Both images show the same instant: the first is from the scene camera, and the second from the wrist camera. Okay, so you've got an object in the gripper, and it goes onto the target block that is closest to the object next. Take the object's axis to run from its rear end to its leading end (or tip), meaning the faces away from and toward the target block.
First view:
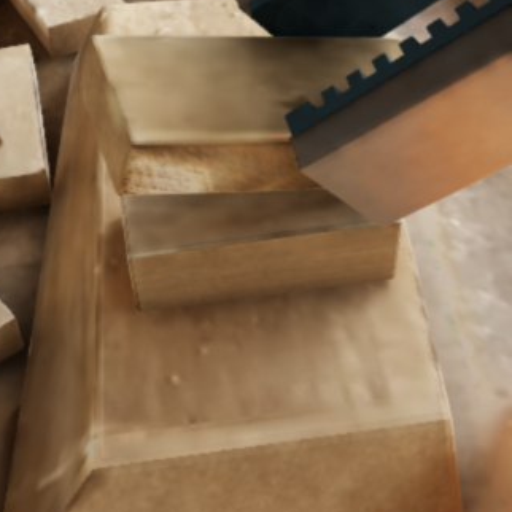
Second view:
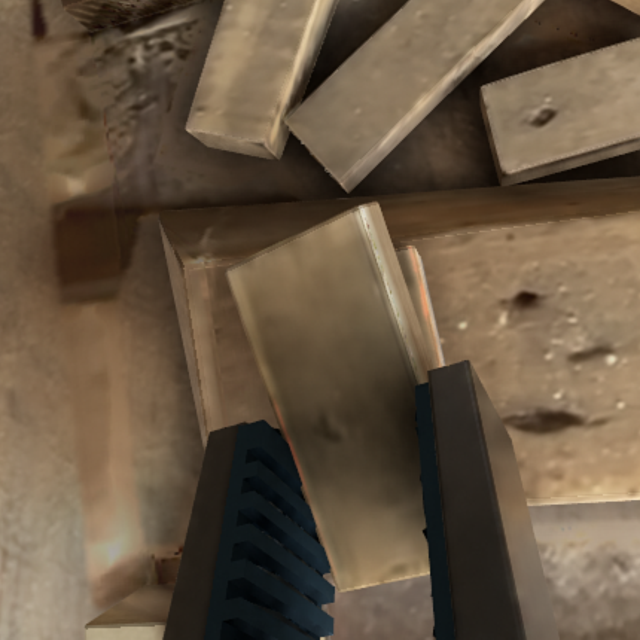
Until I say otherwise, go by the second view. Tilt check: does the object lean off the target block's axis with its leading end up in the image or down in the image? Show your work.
Leading end at x=366, y=377
10 mm back along its center line: x=350, y=399
If it were straight, that would be at x=354, y=378
The difference has a component of 21.3 px down in the image
At about 7.06 px/mm, that's 21.3 / 7.06 = 3.0 mm
Its rear end leans asin(3.0 / 10) = 17° that way, so its leading end points up in the image
So: Up
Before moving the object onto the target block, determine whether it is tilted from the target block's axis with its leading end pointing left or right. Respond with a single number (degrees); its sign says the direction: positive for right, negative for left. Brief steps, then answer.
Leading end at x=366, y=377
10 mm back along its center line: x=350, y=399
If it were straight, that would be at x=354, y=378
The difference has a component of 4.5 px left
At about 6.68 px/mm, that's 4.5 / 6.68 = 0.7 mm
Its rear end leans asin(0.7 / 10) = 4° that way, so its leading end points right
So: 4
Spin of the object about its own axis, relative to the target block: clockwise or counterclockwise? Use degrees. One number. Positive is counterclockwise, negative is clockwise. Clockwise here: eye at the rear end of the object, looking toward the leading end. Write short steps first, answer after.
Across its leading end, its midline runs from x=314, y=223 to x=418, y=530
Matched to the target block, that would run from x=325, y=219 to x=407, y=532
So it's rolled about 4° counterclockwise
So: 4
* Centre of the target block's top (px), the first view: x=248, y=186
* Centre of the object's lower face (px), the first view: x=248, y=138
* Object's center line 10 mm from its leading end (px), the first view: x=267, y=96
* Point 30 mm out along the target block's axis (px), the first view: x=243, y=46
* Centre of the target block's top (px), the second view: x=374, y=374
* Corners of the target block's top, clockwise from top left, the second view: x=288, y=270, x=414, y=240, x=470, y=490, x=330, y=520
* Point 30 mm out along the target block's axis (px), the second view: x=336, y=378
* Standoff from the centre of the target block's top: 10.6 mm
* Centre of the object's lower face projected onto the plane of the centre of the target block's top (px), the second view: x=377, y=375
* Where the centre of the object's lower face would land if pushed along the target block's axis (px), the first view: x=250, y=184
